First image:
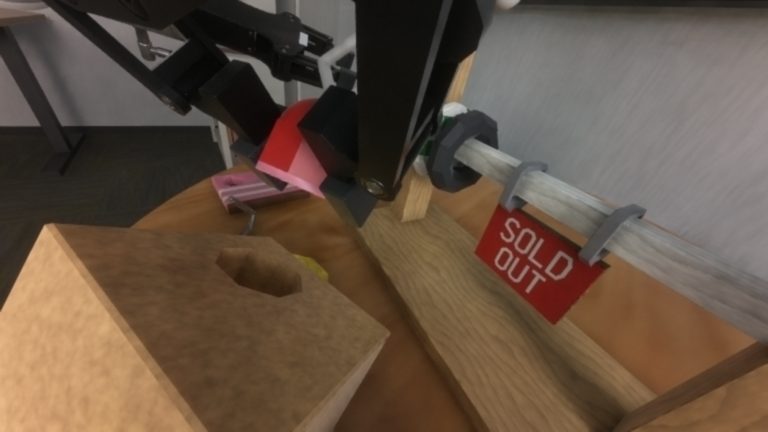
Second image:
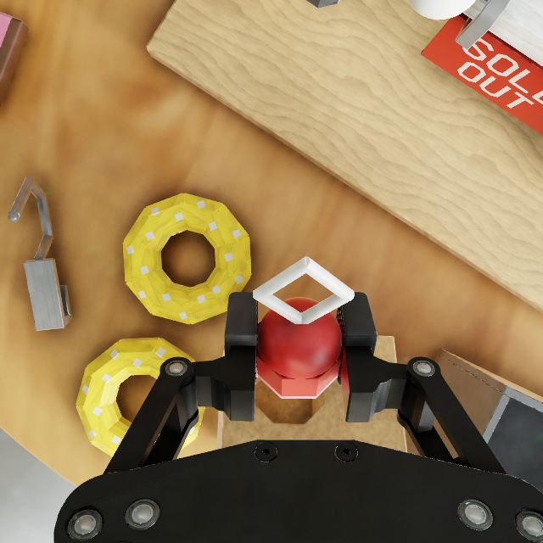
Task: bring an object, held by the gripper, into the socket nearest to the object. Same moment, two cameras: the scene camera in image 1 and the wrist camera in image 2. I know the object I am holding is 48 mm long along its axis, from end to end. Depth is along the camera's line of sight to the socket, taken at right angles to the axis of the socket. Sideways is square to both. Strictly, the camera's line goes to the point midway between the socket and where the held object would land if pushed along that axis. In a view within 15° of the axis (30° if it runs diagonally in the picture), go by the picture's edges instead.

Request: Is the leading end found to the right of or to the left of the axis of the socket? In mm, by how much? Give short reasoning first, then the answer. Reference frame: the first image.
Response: Leading end at (298, 187), socket at (263, 269)
Gap along the axis ≈ 25.2 mm
Pushed straight in, it lands at (253, 267)
Its miss has a component of 9.6 px to the left
Scale that way ≈ 3.85 px/mm
Offset = 9.6 / 3.85 = 2.5 mm
Answer: 2.5 mm left
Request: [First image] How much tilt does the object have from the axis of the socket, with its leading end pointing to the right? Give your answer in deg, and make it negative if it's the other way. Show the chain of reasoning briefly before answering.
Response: Leading end at (298, 187)
30 mm back along its center line: (344, 85)
If it were straight, that would be at (354, 87)
The difference has a component of 9.9 px to the left
At about 4.04 px/mm, that's 9.9 / 4.04 = 2.5 mm
Its back end leans asin(2.5 / 30) = 5° that way, so its leading end points to the right
Answer: 5
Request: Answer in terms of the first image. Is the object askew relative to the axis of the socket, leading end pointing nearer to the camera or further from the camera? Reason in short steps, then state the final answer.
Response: Leading end at (298, 187)
30 mm back along its center line: (344, 85)
If it were straight, that would be at (354, 87)
The difference has a component of 3.6 px further from the camera
At about 1.16 px/mm, that's 3.6 / 1.16 = 3.1 mm
Its back end leans asin(3.1 / 30) = 6° that way, so its leading end points nearer to the camera
Answer: nearer
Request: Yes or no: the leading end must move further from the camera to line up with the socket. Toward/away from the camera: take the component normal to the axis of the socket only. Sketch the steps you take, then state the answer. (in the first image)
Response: The first image: leading end at (298, 187), socket at (263, 269)
The second image: leading end at (297, 361), socket at (288, 387)
Let g be the gap along the axis, d the offset away from the first image's camera, and s the offset to the right in the first image
s ≈ -2.5 mm
In the first image it looks 22.5 mm out along the axis: 0.91 g + 0.42 d + 0.01 s = 22.5
In the second image it looks -0.4 mm across the axis (right is positive): -0.86 d + 0.5 s = -0.4
Solving: g = 25.2 mm, d = -1.0 mm
Answer: yes
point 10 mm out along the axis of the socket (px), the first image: (280, 239)
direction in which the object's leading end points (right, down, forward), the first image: [-0.41, 0.91, -0.02]
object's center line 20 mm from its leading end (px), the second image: (300, 326)
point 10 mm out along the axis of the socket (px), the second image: (293, 375)
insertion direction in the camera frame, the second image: [-0.13, 0.53, 0.84]
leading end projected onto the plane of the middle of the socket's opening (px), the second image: (283, 394)
